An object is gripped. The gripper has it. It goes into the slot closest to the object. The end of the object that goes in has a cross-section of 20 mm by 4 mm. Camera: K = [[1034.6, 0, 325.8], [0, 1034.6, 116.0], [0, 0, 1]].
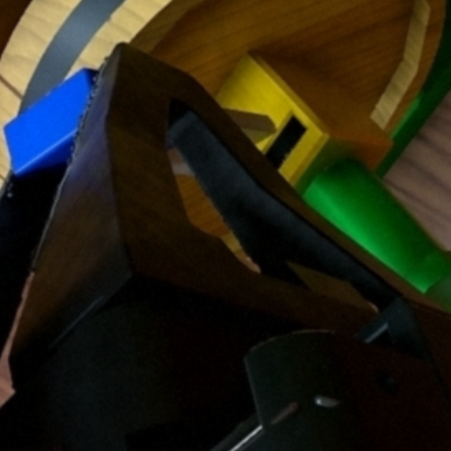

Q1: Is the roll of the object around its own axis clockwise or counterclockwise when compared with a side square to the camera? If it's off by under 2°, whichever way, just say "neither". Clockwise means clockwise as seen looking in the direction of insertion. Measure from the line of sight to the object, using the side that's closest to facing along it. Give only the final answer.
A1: counterclockwise
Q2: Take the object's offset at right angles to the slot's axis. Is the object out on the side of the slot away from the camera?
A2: No
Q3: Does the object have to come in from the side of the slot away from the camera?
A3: No
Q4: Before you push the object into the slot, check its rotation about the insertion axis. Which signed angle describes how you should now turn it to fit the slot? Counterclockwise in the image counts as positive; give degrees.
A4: +23°
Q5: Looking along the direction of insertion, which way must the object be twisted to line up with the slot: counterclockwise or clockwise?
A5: counterclockwise
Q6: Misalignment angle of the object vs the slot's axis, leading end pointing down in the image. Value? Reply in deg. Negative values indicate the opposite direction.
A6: 0
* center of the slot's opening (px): [271, 158]
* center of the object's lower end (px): [243, 147]
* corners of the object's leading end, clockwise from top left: [208, 161], [275, 119], [280, 132], [212, 174]
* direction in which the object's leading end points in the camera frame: [0.56, 0.10, 0.82]
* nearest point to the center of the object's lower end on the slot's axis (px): [225, 153]
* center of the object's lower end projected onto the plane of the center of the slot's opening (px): [288, 152]
